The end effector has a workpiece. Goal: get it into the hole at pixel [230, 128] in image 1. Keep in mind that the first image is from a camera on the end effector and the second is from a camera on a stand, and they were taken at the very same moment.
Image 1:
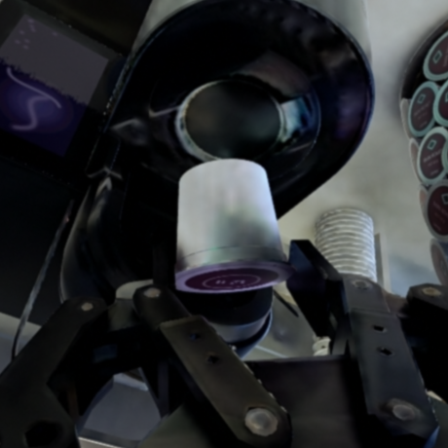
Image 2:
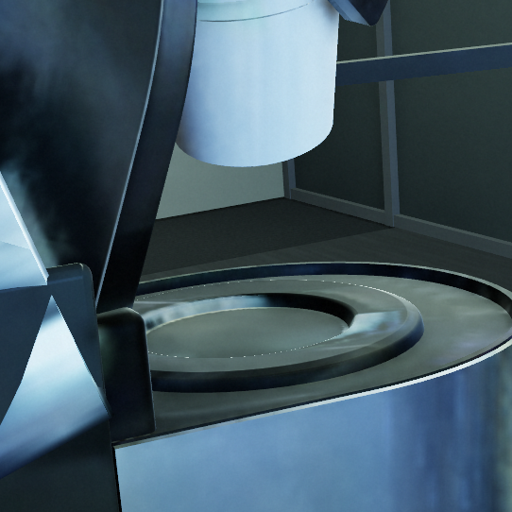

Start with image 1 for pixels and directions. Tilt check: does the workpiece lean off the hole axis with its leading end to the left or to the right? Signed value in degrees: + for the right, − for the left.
-14

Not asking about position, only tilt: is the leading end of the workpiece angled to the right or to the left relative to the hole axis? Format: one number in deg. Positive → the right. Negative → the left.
-14
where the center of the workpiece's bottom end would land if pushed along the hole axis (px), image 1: [233, 112]
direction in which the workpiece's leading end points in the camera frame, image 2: [0.14, 0.78, 0.61]
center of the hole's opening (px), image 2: [239, 321]
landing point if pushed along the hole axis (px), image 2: [266, 311]
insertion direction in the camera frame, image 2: [0.11, 0.95, 0.29]
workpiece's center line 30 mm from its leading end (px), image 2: [243, 8]
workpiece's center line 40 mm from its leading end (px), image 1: [230, 270]
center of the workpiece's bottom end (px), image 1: [222, 179]
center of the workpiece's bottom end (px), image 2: [252, 129]

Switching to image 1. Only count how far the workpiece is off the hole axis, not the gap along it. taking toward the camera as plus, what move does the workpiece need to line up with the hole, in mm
-9.9 mm

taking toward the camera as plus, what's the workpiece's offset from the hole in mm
+9.9 mm

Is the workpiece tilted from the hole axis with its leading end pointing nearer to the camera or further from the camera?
nearer

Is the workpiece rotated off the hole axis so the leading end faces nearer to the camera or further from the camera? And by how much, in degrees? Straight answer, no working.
nearer, 16°
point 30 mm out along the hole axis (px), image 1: [223, 172]
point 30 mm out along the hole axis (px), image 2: [229, 197]
